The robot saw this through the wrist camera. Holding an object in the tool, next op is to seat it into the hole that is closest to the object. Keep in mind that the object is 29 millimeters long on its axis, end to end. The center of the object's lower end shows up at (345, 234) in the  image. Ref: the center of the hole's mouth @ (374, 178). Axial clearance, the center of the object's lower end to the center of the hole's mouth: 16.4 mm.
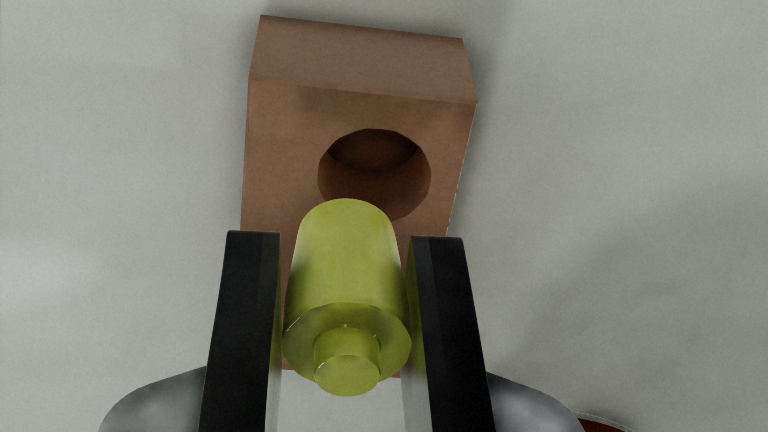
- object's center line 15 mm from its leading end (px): (346, 301)
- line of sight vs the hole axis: 34°
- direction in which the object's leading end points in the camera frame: [-0.04, -0.64, 0.77]
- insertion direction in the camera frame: [-0.04, -0.60, 0.80]
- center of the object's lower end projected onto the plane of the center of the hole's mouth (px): (345, 176)
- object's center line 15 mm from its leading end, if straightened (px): (345, 297)
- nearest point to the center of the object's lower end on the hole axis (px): (376, 235)
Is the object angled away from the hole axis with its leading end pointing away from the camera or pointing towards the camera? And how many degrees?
3° towards
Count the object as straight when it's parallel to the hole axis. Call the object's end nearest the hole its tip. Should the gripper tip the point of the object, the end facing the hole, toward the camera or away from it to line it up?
Away from it
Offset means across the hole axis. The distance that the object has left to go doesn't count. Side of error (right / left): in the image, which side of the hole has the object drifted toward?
Left
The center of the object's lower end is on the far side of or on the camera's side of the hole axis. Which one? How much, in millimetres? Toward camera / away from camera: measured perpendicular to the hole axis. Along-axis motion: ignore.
0.4 mm to the camera's side
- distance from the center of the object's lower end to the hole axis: 4.9 mm
